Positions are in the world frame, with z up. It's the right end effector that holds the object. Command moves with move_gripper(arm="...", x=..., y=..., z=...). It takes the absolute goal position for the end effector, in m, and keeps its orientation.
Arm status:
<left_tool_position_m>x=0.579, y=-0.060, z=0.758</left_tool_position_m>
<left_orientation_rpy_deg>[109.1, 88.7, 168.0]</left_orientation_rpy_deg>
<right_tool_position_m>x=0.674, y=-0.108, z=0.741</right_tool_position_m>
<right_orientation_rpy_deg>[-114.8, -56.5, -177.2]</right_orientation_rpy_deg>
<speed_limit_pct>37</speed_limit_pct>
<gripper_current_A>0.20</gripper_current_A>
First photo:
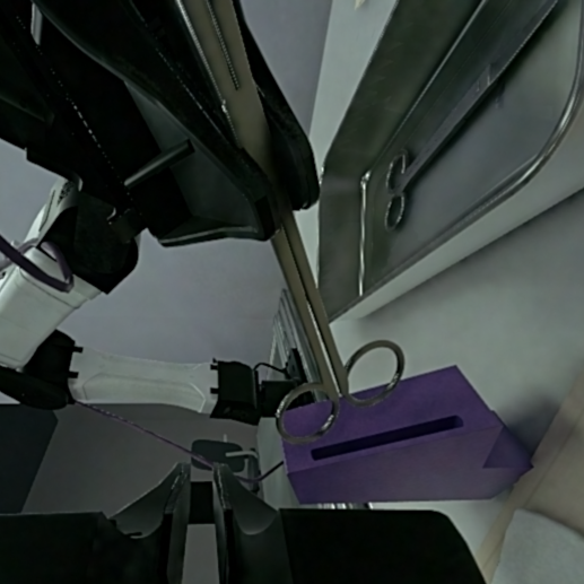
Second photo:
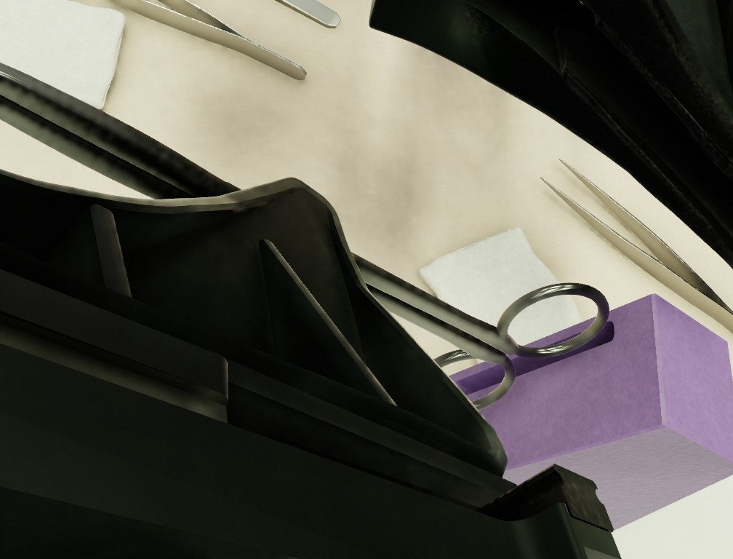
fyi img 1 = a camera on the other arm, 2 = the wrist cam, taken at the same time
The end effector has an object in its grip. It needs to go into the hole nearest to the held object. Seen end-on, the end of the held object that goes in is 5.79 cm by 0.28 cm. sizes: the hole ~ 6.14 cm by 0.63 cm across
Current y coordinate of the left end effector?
-0.060 m
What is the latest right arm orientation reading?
[-114.8, -56.5, -177.2]
